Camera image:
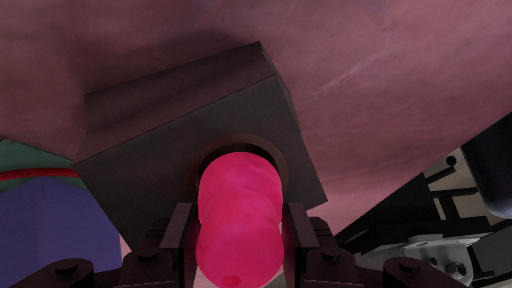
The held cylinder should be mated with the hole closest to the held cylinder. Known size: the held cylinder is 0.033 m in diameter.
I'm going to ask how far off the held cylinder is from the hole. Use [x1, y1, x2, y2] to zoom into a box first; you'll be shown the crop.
[110, 68, 330, 288]
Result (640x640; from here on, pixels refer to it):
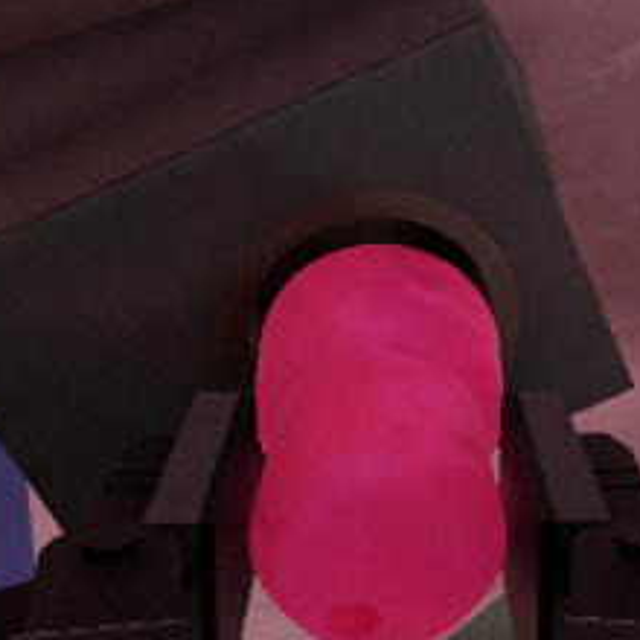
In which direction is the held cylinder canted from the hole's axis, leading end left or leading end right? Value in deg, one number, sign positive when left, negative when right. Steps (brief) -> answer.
Leading end at (380, 344)
30 mm back along its center line: (378, 470)
If it were straight, that would be at (407, 469)
The difference has a component of 28.4 px left
At about 8.38 px/mm, that's 28.4 / 8.38 = 3.4 mm
Its tail end leans asin(3.4 / 30) = 7° that way, so its leading end points right
So: -7
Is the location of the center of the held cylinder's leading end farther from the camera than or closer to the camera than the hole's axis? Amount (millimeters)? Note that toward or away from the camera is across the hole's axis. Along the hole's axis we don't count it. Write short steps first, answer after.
Leading end at (380, 344), hole at (372, 328)
Gap along the axis ≈ 7.8 mm
Pushed straight in, it lands at (374, 317)
Its miss has a component of 10.4 px closer to the camera
Scale that way ≈ 5.98 px/mm
Offset = 10.4 / 5.98 = 1.7 mm
So: closer, 1.7 mm
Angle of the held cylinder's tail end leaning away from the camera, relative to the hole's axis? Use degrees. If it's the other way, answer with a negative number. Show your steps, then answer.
Leading end at (380, 344)
30 mm back along its center line: (378, 470)
If it were straight, that would be at (407, 469)
The difference has a component of 5.3 px closer to the camera
At about 6.87 px/mm, that's 5.3 / 6.87 = 0.8 mm
Its tail end leans asin(0.8 / 30) = 2° that way, so its leading end points farther from the camera
So: -2
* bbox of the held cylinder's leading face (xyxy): [263, 239, 495, 442]
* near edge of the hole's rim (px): (349, 220)
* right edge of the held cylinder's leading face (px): (494, 325)
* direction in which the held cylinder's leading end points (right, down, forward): [-0.03, -0.42, 0.91]
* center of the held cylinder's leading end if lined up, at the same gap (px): (378, 355)
